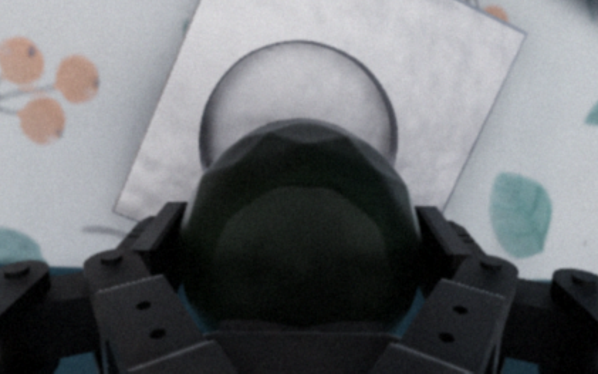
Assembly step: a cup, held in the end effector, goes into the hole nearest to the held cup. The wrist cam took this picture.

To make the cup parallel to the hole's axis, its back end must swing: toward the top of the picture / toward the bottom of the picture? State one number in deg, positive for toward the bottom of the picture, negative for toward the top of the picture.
5

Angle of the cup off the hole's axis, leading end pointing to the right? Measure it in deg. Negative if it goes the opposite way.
4

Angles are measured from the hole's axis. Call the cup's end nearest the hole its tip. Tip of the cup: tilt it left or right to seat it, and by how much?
Left by 4°

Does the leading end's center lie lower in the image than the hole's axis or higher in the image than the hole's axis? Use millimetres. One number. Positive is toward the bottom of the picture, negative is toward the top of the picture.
29.0
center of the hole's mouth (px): (299, 142)
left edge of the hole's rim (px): (197, 143)
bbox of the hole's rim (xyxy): [199, 40, 397, 239]
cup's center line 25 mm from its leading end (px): (301, 232)
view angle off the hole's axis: 8°
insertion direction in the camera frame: [-0.09, -0.12, 0.99]
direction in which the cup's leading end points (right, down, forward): [-0.01, -0.05, 1.00]
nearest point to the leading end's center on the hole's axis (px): (301, 144)
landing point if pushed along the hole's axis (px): (299, 213)
